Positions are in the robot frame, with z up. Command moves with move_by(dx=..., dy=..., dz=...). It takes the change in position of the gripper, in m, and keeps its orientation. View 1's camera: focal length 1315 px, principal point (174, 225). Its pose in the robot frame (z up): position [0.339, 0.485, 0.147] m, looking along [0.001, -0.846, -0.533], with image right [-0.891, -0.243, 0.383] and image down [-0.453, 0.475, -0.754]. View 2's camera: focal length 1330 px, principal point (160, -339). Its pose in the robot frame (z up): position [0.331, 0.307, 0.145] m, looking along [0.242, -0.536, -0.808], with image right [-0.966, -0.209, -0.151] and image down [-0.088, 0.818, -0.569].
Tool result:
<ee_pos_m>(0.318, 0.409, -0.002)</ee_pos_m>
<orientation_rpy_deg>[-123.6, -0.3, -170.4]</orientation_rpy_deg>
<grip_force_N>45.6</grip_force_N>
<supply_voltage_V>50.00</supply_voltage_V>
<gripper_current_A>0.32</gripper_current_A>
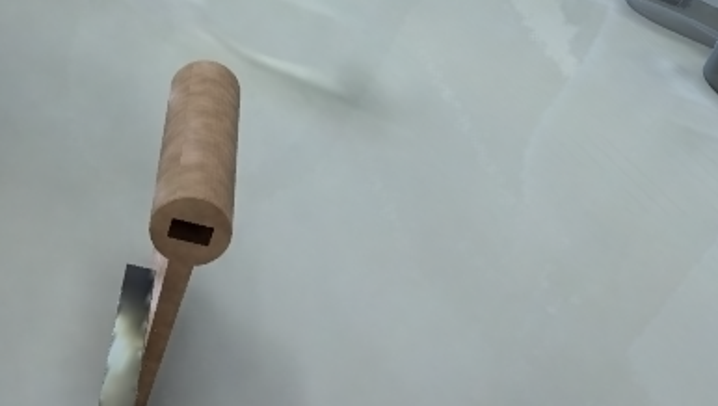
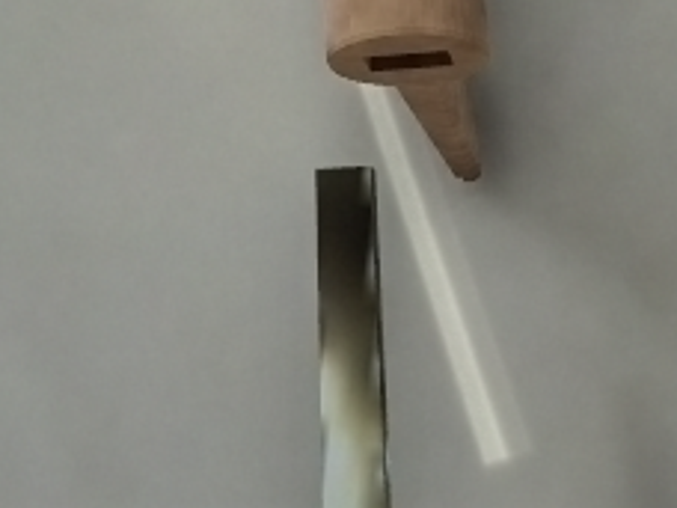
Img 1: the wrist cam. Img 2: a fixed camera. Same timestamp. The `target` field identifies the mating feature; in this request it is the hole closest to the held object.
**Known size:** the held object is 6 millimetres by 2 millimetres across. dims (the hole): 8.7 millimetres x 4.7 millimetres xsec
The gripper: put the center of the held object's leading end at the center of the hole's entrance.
move_by(dx=-0.005, dy=-0.010, dz=0.007)
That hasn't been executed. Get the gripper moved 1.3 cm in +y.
move_by(dx=0.000, dy=0.013, dz=0.000)
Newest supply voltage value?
50.00 V
